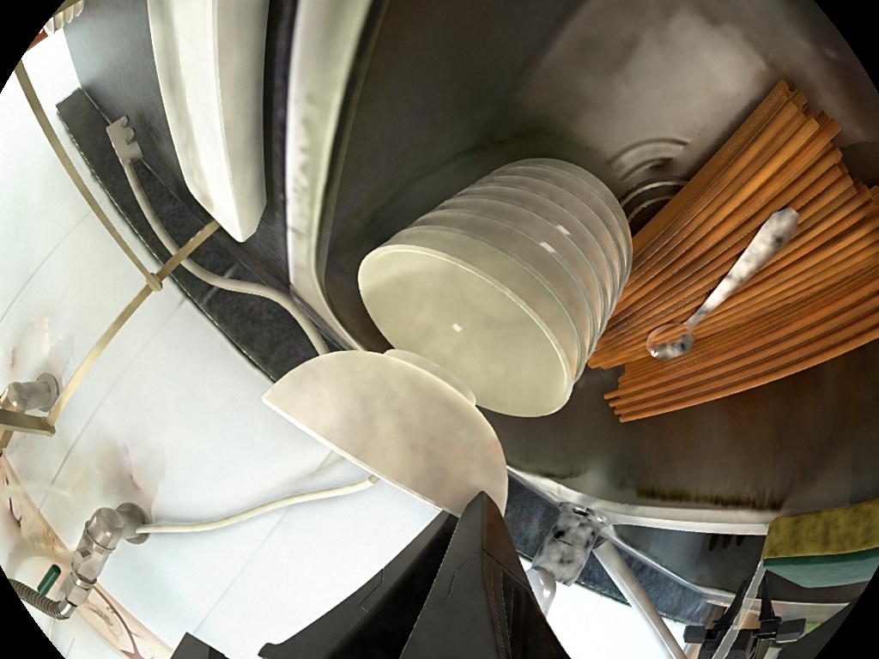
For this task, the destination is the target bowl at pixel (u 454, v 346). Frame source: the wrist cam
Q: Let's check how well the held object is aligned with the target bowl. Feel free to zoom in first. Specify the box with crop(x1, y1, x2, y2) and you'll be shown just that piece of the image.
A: crop(300, 70, 710, 480)
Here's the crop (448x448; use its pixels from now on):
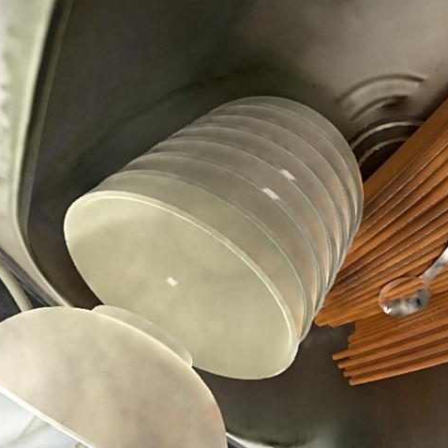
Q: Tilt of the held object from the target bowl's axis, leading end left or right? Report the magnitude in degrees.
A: Left, 5 degrees
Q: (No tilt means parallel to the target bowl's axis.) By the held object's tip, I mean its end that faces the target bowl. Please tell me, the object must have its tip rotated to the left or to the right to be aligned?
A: To the right.
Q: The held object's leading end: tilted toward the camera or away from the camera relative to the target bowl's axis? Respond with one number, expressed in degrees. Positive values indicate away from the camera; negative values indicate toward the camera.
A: 0
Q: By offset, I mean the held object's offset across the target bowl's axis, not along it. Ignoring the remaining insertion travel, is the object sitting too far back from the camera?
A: Yes.
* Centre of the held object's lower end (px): (141,339)
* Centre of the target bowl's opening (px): (168,301)
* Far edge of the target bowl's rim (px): (144,336)
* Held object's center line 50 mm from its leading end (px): (82,440)
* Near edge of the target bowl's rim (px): (213,237)
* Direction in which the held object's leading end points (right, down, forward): [0.46, -0.77, 0.45]
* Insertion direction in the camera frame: [0.54, -0.72, 0.45]
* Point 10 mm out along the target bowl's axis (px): (156,319)
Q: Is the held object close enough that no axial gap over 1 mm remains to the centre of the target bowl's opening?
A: No
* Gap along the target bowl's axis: 18 mm
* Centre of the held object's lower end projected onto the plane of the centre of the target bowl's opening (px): (162,309)
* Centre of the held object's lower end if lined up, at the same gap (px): (146,334)
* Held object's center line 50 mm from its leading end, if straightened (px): (73,434)
